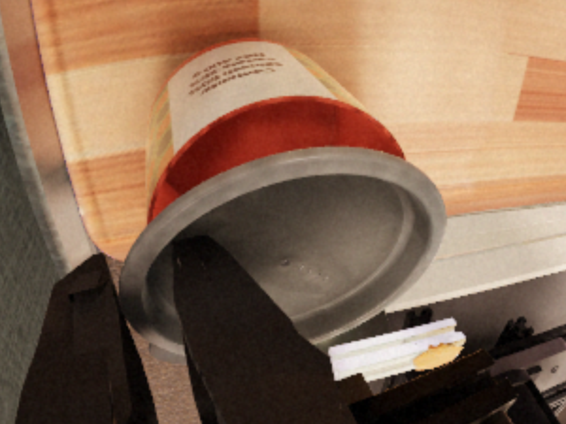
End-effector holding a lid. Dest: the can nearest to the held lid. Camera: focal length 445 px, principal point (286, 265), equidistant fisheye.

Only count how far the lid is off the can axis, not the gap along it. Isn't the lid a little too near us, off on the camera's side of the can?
Yes

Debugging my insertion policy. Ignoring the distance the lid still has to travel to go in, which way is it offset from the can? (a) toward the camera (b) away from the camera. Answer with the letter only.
a

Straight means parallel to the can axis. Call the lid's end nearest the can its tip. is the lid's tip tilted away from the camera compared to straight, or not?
no

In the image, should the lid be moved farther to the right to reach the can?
Yes

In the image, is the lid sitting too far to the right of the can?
No
